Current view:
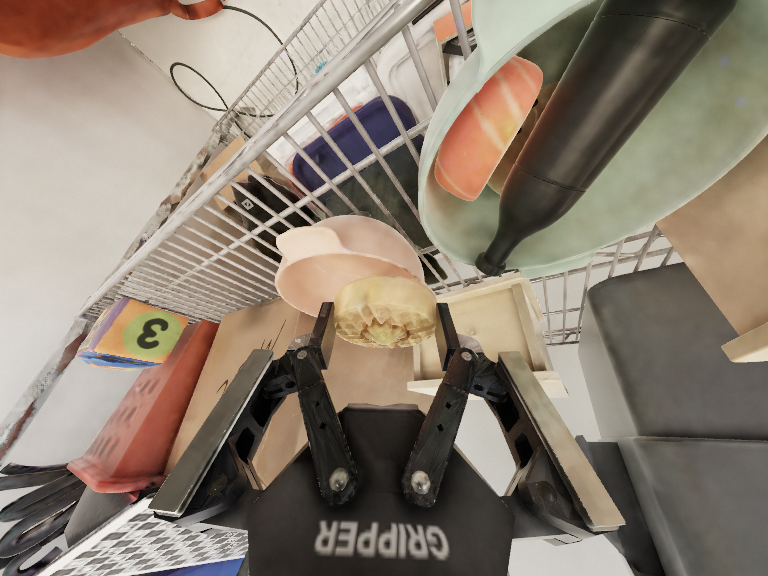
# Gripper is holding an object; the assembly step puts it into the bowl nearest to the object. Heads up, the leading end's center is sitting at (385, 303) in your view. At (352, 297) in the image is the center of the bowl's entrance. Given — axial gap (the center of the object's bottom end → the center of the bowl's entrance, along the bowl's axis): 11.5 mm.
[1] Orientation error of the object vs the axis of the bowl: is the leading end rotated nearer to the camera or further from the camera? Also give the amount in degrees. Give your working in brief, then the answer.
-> Leading end at (385, 303)
30 mm back along its center line: (384, 342)
If it were straight, that would be at (384, 343)
The difference has a component of 1.0 px nearer to the camera
At about 0.46 px/mm, that's 1.0 / 0.46 = 2.2 mm
Its tail end leans asin(2.2 / 30) = 4° that way, so its leading end points further from the camera
So: Further, 4°
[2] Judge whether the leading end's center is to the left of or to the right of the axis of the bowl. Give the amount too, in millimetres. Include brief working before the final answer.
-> Leading end at (385, 303), bowl at (352, 297)
Gap along the axis ≈ 11.5 mm
Pushed straight in, it lands at (385, 289)
Its miss has a component of 32.6 px to the right
Scale that way ≈ 1.27 px/mm
Offset = 32.6 / 1.27 = 25.7 mm
So: Right, 25.7 mm
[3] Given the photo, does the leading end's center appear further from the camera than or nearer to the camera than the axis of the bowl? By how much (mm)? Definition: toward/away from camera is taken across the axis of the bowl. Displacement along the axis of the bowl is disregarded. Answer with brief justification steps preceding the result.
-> Leading end at (385, 303), bowl at (352, 297)
Gap along the axis ≈ 11.5 mm
Pushed straight in, it lands at (385, 289)
Its miss has a component of 10.5 px nearer to the camera
Scale that way ≈ 0.6 px/mm
Offset = 10.5 / 0.6 = 17.5 mm
So: Nearer, 17.5 mm
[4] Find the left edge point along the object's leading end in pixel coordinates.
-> (335, 299)
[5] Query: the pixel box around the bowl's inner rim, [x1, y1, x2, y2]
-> [278, 254, 422, 323]
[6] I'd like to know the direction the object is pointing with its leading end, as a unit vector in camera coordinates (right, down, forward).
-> [0.03, -0.83, 0.56]
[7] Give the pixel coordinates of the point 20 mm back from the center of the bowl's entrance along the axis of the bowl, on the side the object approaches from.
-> (350, 320)
